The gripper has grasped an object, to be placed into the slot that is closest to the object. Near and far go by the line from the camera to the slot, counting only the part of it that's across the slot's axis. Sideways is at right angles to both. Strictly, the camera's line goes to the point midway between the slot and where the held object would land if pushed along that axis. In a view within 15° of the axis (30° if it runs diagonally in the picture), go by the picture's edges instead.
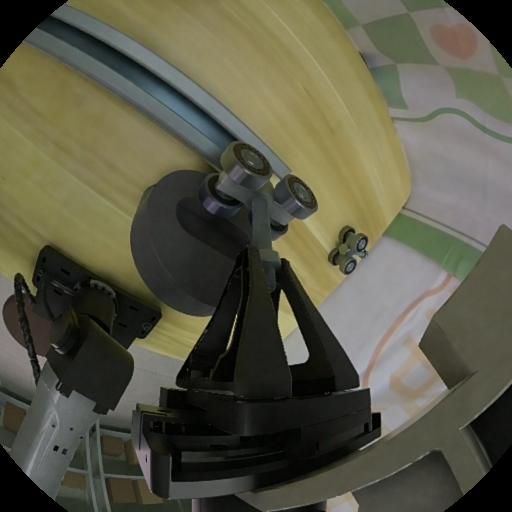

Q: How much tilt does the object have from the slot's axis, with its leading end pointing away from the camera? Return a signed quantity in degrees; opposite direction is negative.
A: 7

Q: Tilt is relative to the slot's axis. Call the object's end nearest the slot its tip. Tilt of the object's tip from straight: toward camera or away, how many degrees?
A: Away, 7°

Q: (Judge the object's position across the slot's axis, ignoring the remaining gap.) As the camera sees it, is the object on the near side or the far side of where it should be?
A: the far side

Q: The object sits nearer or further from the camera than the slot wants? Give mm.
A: Further, 15.0 mm.

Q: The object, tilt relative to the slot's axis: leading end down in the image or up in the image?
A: down

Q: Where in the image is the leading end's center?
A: [242, 211]

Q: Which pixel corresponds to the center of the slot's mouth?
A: [218, 231]

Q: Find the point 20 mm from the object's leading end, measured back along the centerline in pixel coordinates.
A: [256, 197]

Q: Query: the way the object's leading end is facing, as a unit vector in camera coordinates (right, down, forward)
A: [-0.59, 0.42, 0.69]

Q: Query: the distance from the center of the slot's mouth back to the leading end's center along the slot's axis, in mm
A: 20.0

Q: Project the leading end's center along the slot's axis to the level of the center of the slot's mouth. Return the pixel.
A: [226, 223]
